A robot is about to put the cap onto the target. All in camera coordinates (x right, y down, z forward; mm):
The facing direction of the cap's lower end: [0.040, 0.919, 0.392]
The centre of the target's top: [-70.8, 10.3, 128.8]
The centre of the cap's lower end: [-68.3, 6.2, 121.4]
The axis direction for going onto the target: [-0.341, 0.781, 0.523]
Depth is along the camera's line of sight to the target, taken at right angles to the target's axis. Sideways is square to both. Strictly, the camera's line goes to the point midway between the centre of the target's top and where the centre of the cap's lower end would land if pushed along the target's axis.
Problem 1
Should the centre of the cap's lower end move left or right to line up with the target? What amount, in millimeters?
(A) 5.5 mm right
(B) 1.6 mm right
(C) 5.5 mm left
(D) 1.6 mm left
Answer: B
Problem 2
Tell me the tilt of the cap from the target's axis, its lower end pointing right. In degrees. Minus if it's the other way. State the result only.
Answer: 16.1
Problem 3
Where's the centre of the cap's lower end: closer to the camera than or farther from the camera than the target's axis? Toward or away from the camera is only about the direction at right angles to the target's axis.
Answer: closer
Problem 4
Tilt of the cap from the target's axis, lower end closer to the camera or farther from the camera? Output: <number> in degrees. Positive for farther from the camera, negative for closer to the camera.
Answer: -18.8
